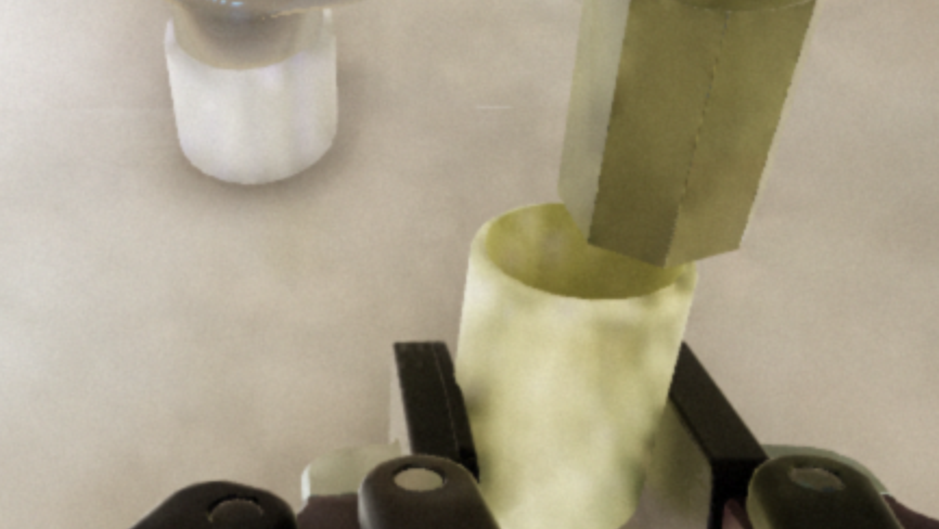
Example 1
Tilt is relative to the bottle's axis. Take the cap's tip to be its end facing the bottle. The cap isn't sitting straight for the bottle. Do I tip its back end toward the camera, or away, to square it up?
Away

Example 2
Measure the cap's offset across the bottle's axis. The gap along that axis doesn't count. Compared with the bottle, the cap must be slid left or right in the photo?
Right

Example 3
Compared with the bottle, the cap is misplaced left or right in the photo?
Left
